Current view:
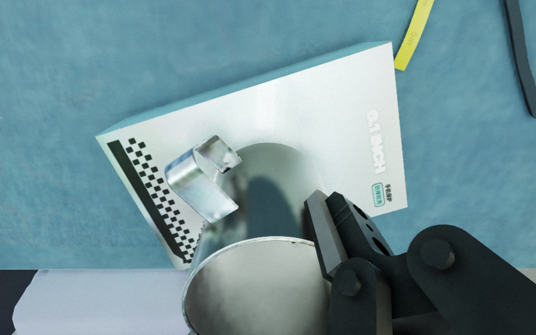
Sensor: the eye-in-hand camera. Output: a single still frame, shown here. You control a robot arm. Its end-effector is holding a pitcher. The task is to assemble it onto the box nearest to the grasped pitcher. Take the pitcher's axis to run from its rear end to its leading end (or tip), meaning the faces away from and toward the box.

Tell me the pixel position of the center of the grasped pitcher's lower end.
x=267, y=191

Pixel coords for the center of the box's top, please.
x=266, y=175

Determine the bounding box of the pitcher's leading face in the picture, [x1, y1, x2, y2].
[212, 141, 320, 234]

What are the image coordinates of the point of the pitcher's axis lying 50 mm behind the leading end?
x=270, y=249

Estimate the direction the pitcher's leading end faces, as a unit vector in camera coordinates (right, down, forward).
[-0.04, -0.39, 0.92]

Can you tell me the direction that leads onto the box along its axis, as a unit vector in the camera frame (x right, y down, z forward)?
[-0.06, -0.38, 0.92]

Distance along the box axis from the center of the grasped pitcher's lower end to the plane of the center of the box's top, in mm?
9.9 mm

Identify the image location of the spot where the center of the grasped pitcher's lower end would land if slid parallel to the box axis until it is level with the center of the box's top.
x=266, y=184

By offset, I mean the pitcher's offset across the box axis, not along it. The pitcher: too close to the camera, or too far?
Too far

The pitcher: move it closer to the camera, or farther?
Closer
